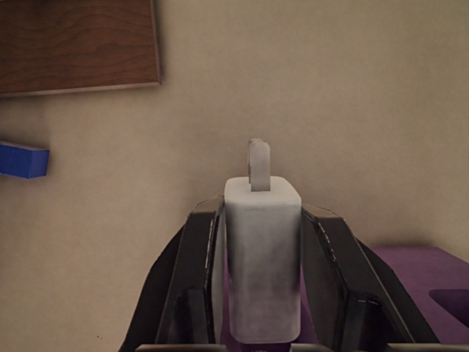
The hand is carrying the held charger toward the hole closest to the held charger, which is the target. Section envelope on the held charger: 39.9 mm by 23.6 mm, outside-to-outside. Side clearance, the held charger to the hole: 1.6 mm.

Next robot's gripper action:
Swing the held charger's tail end 5 deg further from the camera, pivoting on its leading end. Shift the held charger 4 mm to the right. Then guide it straight in.
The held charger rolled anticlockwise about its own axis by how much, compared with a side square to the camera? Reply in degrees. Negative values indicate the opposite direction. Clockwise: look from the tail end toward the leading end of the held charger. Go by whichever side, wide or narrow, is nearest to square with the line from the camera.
5
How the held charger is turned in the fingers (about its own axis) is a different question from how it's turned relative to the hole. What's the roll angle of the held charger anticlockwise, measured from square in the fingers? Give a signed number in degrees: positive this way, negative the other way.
2
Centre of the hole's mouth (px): (273, 317)
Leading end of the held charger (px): (261, 305)
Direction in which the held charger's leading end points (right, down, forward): [0.03, 0.98, 0.18]
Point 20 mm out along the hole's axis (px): (273, 265)
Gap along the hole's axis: 5 mm
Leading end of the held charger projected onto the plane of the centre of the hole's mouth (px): (261, 317)
